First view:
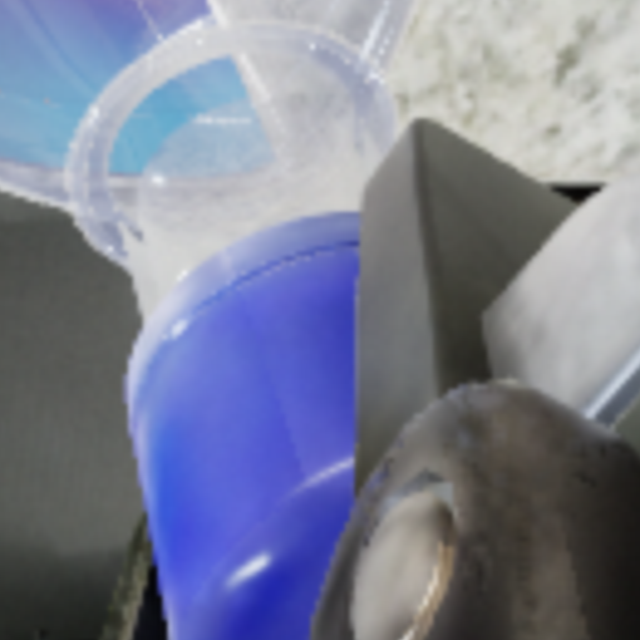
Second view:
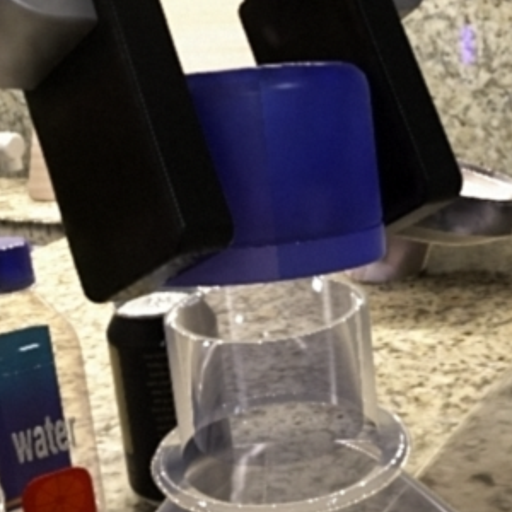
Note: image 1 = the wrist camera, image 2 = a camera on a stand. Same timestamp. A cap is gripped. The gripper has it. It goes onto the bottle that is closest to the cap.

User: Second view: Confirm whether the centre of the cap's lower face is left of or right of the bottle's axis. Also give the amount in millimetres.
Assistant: 0 mm
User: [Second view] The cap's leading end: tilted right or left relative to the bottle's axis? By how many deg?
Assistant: Left, 0.8 degrees
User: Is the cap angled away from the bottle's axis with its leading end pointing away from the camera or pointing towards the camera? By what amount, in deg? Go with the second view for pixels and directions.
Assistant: Towards, 10.1 degrees
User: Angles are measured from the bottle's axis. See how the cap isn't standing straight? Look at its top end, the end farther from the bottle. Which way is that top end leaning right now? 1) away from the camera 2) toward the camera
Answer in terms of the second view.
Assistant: 1
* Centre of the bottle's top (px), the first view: [298, 313]
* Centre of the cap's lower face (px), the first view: [317, 366]
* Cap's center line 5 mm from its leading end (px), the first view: [334, 409]
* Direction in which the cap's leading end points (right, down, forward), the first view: [-0.29, -0.58, 0.76]
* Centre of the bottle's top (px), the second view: [266, 307]
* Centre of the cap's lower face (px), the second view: [260, 266]
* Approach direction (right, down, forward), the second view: [0.10, 0.96, 0.27]
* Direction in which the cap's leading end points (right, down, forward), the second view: [0.09, 0.99, 0.10]
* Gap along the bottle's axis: 5 mm
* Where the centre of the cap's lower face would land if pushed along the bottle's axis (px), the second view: [264, 308]
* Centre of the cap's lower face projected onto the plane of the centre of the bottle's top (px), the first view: [298, 316]
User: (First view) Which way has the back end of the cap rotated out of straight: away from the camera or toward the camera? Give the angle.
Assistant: Toward the camera, 10.1°
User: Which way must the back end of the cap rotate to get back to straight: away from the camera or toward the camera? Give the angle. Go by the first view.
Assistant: Away from the camera, 10.1°
